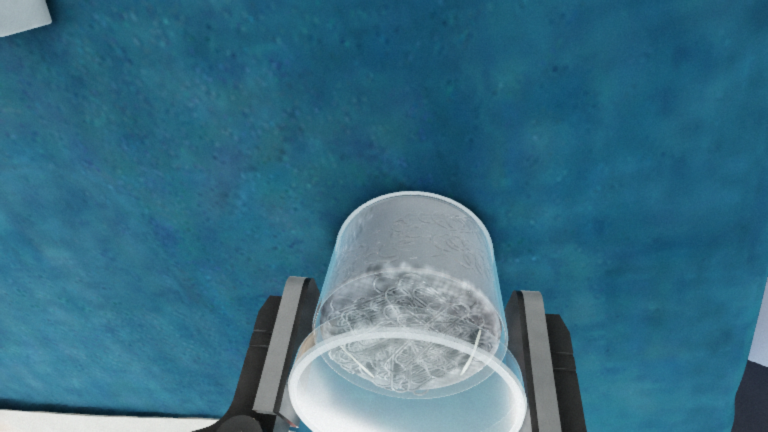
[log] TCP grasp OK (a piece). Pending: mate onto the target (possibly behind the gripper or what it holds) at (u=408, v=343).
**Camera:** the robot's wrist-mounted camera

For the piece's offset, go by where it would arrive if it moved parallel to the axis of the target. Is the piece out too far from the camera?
No

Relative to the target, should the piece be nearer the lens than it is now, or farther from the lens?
Farther
